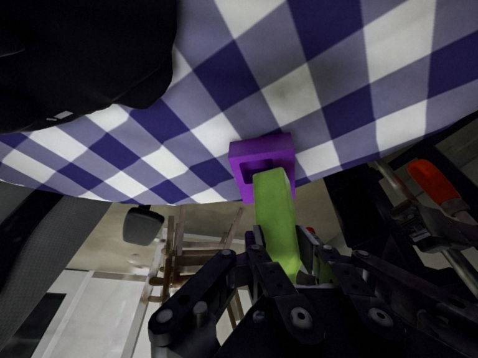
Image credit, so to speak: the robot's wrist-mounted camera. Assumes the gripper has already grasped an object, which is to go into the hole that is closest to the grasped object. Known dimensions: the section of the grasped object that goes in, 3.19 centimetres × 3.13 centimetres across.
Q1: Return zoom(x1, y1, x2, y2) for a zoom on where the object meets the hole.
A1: zoom(190, 150, 360, 320)
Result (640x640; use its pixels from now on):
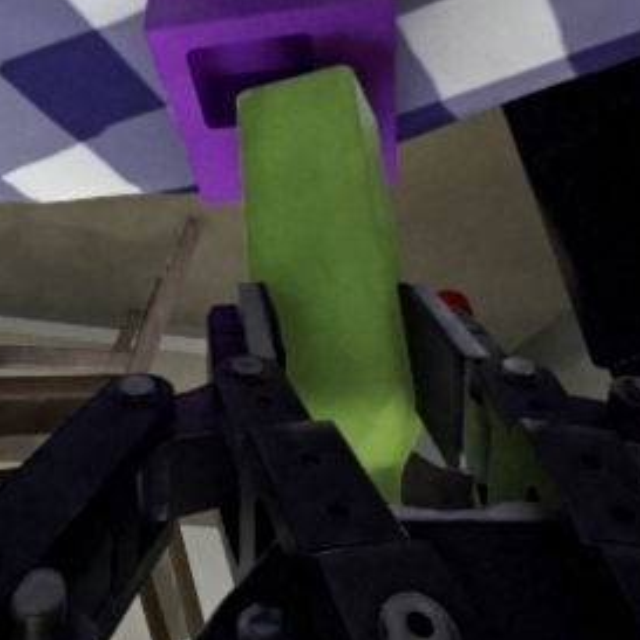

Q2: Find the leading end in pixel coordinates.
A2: [306, 102]

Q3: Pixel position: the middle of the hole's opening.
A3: [255, 84]

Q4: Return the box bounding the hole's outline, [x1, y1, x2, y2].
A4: [183, 31, 321, 130]

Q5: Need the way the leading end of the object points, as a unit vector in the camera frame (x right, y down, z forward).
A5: [-0.02, -0.85, 0.52]

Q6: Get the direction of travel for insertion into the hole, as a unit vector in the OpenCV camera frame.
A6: [0.03, -0.74, 0.68]

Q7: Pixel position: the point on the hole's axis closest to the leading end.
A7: [256, 101]

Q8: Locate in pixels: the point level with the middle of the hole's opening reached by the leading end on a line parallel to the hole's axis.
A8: [304, 85]

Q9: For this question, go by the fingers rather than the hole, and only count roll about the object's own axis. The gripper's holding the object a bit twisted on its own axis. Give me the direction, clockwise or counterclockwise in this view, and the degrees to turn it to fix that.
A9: Clockwise, 26°

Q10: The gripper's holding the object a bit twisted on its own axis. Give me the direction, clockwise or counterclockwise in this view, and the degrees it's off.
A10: Counterclockwise, 26°

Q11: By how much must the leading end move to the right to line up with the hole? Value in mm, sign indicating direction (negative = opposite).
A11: -13.9

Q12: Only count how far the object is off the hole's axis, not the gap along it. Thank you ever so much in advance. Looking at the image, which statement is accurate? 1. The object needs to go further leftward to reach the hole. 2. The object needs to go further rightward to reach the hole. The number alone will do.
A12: 1

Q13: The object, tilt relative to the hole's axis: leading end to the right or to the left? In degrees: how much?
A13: 1° left

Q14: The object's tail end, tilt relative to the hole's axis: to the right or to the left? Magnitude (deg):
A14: 1° right

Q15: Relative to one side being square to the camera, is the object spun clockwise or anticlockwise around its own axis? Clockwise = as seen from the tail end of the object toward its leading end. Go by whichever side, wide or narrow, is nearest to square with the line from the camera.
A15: anticlockwise

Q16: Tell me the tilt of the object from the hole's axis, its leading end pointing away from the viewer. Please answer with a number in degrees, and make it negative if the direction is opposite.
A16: -11

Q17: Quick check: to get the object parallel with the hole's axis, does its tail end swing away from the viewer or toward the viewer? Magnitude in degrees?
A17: 11° toward

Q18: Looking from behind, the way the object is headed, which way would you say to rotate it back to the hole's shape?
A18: Clockwise.

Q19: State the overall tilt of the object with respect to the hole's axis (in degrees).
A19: 11
